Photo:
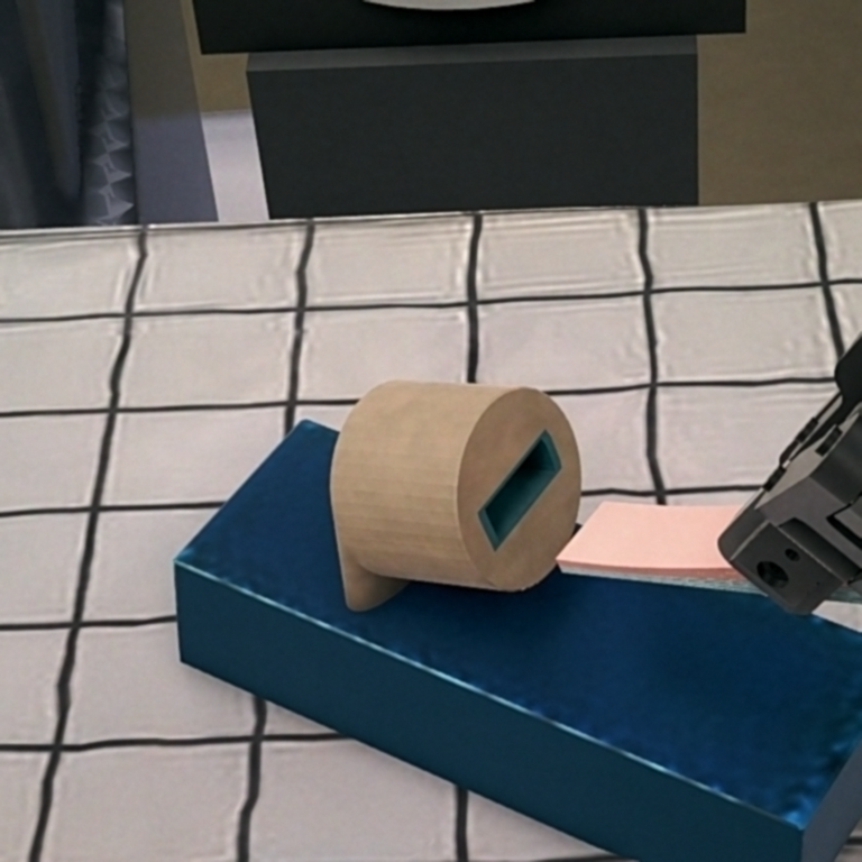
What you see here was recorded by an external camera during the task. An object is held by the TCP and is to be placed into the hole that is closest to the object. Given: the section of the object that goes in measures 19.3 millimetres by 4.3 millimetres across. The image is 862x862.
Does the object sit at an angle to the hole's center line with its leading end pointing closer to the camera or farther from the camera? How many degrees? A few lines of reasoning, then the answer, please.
If it were straight, the object would be seen about 54° from end-on
It's seen about 51° from end-on
Its back end leans 54 - 51 = 3° closer to the camera, so its leading end points farther from the camera
Answer: farther, 3°
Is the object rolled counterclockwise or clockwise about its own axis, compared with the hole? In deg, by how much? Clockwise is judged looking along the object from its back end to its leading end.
clockwise, 1°
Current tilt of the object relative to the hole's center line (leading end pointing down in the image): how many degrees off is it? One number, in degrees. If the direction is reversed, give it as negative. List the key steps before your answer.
Leading end at (582, 536)
30 mm back along its center line: (701, 541)
If it were straight, that would be at (705, 549)
The difference has a component of 7.3 px up in the image
At about 5.09 px/mm, that's 7.3 / 5.09 = 1.4 mm
Its back end leans asin(1.4 / 30) = 3° that way, so its leading end points down in the image
Answer: 3
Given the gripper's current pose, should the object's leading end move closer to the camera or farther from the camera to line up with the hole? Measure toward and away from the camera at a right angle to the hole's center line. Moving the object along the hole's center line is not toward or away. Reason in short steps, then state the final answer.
Leading end at (582, 536), hole at (521, 489)
Gap along the axis ≈ 18.1 mm
Pushed straight in, it lands at (513, 529)
Its miss has a component of 4.1 px closer to the camera
Scale that way ≈ 2.94 px/mm
Offset = 4.1 / 2.94 = 1.4 mm
Answer: farther
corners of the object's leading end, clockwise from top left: (602, 500), (608, 514), (562, 572), (555, 558)
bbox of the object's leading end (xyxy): [555, 500, 608, 572]
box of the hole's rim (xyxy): [483, 437, 556, 541]
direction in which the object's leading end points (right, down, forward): [-0.74, 0.00, 0.68]
